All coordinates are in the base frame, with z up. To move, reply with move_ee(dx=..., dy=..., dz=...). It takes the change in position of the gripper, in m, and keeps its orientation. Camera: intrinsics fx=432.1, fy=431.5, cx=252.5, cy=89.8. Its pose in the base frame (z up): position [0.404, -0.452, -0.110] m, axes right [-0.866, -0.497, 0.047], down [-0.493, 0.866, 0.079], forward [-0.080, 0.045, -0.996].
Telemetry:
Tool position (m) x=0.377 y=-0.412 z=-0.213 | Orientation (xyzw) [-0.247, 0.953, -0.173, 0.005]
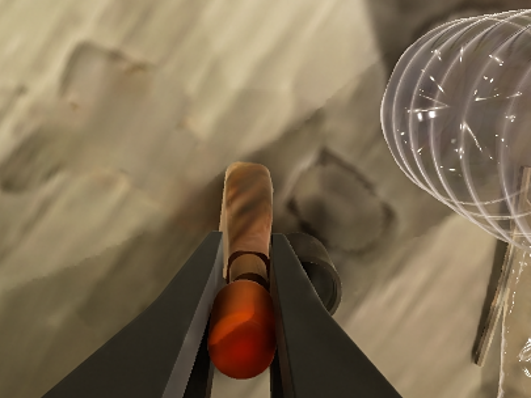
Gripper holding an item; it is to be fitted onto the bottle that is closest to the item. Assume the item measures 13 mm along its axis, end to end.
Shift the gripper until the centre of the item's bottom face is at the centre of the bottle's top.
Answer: move_ee(dx=-0.003, dy=0.002, dz=-0.012)
